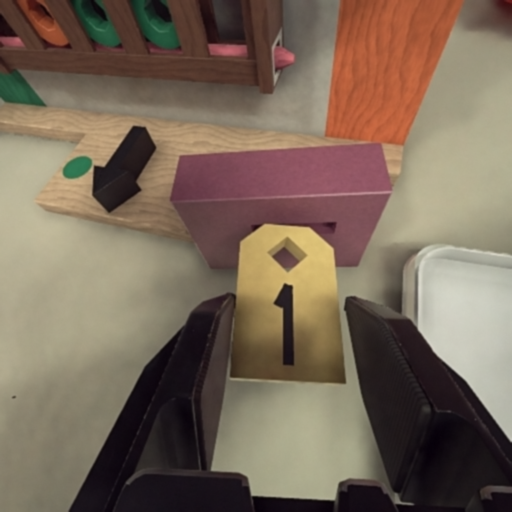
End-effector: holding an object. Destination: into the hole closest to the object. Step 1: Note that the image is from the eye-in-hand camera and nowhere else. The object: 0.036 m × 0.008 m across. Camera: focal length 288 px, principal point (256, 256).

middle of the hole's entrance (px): (293, 229)
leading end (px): (285, 230)
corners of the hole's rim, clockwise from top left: (250, 224), (336, 222), (334, 233), (253, 236)
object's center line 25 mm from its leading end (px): (285, 287)
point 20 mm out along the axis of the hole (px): (294, 269)
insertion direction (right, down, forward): [0.04, -0.88, 0.46]
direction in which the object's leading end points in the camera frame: [0.04, -0.88, 0.47]
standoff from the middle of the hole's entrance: 7 mm
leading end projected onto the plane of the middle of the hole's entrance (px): (285, 215)

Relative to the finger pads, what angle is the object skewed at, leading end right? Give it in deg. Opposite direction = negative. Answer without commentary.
0

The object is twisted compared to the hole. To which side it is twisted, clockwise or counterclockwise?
Clockwise

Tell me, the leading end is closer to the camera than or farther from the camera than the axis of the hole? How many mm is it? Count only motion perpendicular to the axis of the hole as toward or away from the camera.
11 mm closer

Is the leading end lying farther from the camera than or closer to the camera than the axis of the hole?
closer

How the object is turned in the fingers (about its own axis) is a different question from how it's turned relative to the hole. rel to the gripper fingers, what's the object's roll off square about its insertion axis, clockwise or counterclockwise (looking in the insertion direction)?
clockwise

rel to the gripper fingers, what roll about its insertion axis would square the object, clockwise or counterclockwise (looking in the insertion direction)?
counterclockwise
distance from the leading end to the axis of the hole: 11 mm
